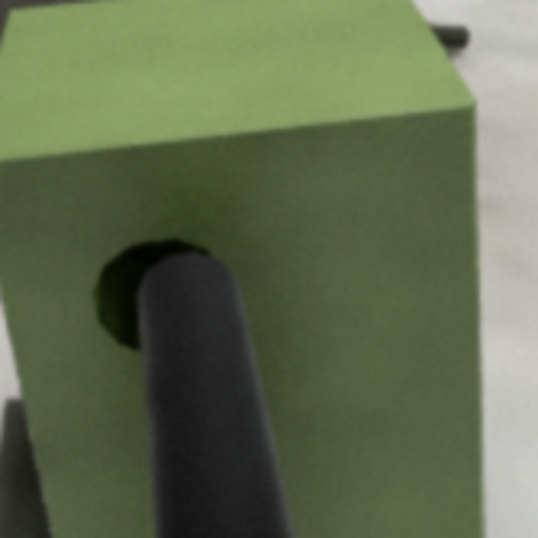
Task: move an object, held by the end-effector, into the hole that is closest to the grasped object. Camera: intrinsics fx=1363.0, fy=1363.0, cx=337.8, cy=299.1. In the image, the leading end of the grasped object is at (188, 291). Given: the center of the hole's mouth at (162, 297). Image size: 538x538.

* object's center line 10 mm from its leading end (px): (193, 367)
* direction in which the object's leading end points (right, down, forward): [-0.12, -0.47, 0.87]
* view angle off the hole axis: 28°
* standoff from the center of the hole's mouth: 6.3 mm
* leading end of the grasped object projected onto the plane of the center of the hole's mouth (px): (185, 249)
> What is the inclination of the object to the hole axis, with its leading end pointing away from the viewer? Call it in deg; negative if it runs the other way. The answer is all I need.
0
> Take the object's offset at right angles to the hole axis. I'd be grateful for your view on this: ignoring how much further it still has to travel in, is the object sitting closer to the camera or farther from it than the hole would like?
closer
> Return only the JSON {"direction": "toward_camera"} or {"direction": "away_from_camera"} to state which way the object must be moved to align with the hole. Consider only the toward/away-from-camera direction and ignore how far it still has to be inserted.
{"direction": "away_from_camera"}
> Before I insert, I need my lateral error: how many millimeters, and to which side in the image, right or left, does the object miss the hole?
1.9 mm, right
